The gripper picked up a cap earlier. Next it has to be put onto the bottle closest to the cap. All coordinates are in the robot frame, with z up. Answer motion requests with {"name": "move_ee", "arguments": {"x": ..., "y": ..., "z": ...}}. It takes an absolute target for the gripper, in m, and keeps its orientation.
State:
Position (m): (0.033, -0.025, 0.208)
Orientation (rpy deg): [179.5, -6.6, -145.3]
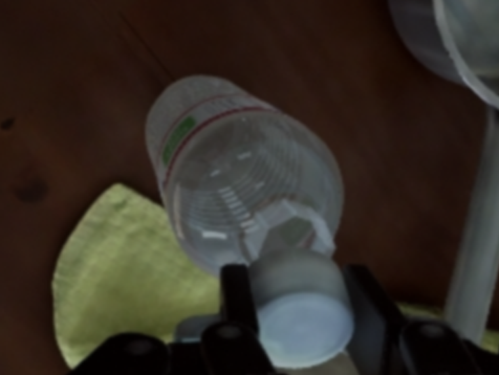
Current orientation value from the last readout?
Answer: [179.5, -6.6, -145.3]

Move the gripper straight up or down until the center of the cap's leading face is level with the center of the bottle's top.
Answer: {"name": "move_ee", "arguments": {"x": 0.033, "y": -0.025, "z": 0.200}}

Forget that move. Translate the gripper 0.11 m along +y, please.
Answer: {"name": "move_ee", "arguments": {"x": 0.033, "y": 0.085, "z": 0.208}}
